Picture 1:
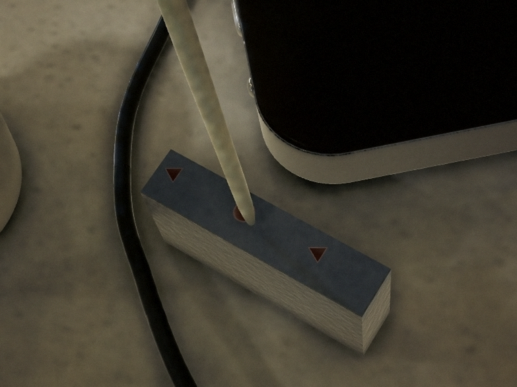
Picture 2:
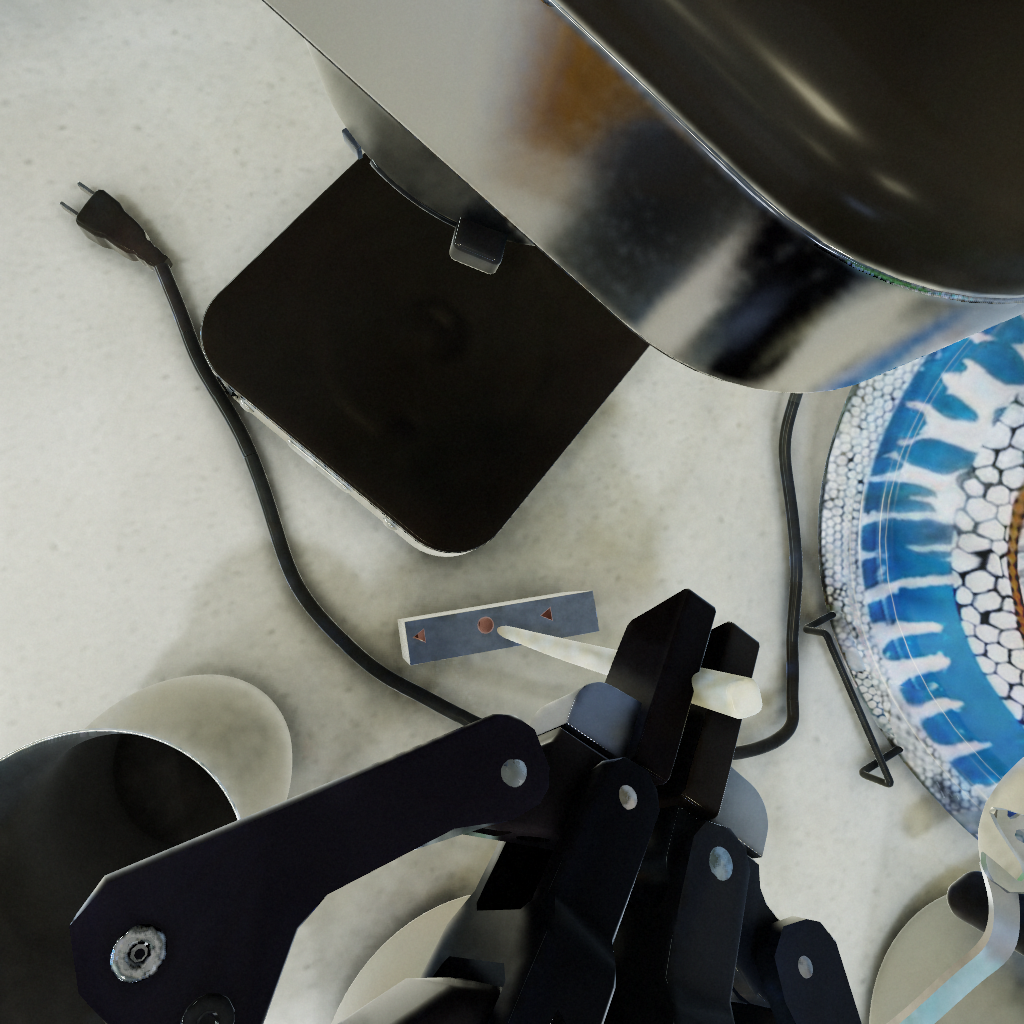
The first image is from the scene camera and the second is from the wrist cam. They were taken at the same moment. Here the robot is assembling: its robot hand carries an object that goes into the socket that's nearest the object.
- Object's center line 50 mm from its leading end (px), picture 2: [521, 636]
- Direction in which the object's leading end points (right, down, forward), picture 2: [-0.19, 0.11, 0.97]
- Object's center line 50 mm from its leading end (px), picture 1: [229, 159]
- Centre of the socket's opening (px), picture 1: [244, 211]
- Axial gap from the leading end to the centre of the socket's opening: 3.0 mm
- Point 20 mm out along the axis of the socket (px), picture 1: [237, 188]
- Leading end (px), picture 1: [251, 222]
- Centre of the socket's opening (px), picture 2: [485, 625]

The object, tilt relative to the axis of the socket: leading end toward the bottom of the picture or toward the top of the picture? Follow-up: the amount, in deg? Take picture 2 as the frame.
Up, 1 degree

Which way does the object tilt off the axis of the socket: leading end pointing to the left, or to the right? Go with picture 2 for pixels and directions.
Right

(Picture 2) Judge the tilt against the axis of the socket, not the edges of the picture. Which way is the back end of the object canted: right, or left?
It's canted left.
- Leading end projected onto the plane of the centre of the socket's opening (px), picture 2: [498, 629]
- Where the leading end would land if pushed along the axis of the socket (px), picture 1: [252, 226]
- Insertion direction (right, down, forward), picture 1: [0.10, 0.40, 0.91]
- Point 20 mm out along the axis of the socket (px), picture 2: [494, 626]

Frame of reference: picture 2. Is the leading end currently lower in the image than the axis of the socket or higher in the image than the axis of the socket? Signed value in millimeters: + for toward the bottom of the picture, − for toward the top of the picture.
2.1

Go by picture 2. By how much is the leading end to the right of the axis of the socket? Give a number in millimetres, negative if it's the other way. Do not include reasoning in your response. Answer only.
5.9
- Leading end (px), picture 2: [499, 629]

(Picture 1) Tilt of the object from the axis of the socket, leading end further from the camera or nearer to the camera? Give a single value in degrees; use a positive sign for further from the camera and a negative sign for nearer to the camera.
-1

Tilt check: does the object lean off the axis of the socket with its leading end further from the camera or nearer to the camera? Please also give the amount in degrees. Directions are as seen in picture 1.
Nearer, 1 degree
